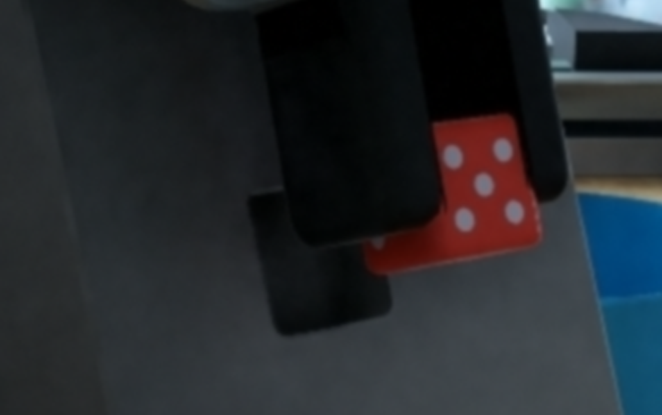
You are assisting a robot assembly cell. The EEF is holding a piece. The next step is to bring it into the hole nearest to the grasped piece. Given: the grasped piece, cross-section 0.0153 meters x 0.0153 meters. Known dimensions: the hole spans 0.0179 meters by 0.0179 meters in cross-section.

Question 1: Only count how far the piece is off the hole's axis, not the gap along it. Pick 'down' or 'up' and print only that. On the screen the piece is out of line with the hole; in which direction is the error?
up
